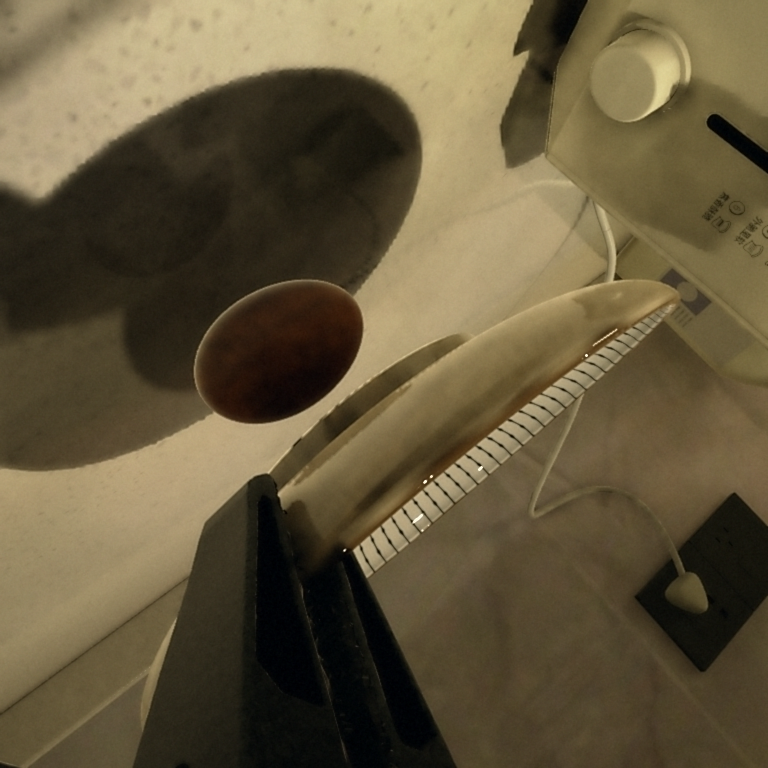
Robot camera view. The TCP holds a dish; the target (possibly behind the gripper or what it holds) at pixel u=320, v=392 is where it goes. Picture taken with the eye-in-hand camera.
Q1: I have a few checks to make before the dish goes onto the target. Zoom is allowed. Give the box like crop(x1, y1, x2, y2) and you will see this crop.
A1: crop(140, 200, 550, 610)
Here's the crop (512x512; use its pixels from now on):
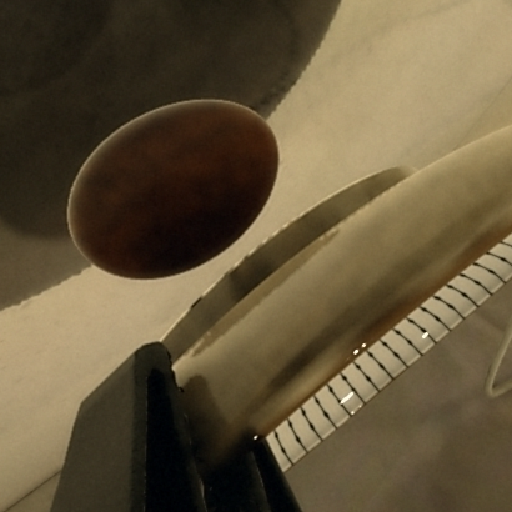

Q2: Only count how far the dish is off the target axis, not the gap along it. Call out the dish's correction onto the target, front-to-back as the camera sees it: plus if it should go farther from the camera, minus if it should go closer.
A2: +16.8 mm

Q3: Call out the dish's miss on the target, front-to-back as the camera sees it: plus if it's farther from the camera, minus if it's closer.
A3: -16.8 mm

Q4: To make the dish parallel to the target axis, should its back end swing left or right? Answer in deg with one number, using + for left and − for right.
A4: 0

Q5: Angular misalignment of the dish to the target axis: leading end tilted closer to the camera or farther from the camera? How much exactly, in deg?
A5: 0 degrees
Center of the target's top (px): (225, 240)
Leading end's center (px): (277, 286)
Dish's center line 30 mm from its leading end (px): (359, 384)
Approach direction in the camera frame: [-0.63, -0.74, 0.22]
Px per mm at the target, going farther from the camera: 1.0
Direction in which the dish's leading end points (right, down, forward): [-0.63, -0.74, 0.22]
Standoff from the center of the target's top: 21.8 mm
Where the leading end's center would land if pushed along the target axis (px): (220, 219)
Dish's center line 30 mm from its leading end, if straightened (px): (359, 384)
